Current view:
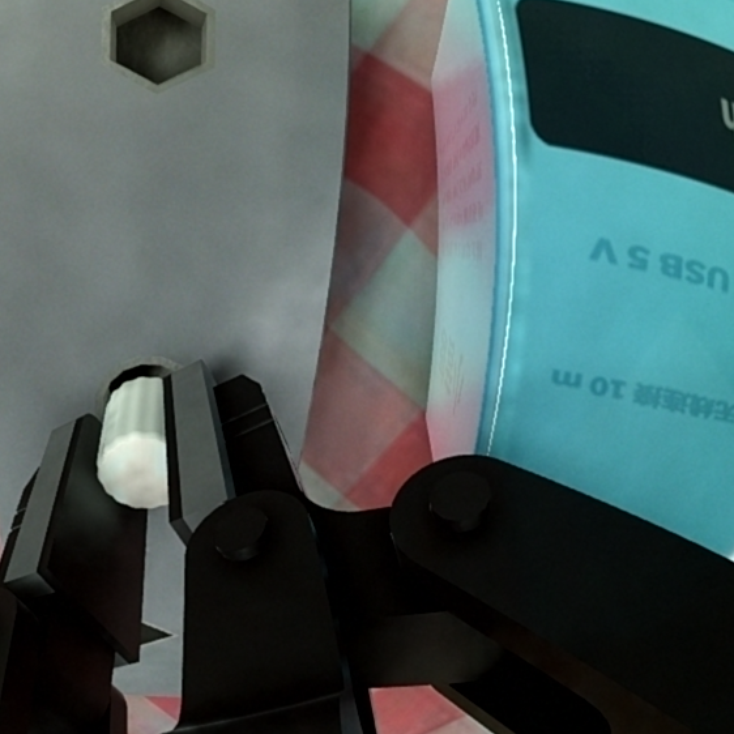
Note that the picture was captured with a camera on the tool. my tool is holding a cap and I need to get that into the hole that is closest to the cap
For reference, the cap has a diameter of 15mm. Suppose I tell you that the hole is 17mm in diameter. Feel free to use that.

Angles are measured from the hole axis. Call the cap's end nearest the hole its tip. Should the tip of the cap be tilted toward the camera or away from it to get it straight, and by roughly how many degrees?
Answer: Away from the camera, 3°
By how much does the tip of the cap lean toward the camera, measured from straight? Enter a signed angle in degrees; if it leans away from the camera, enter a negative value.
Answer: 3°
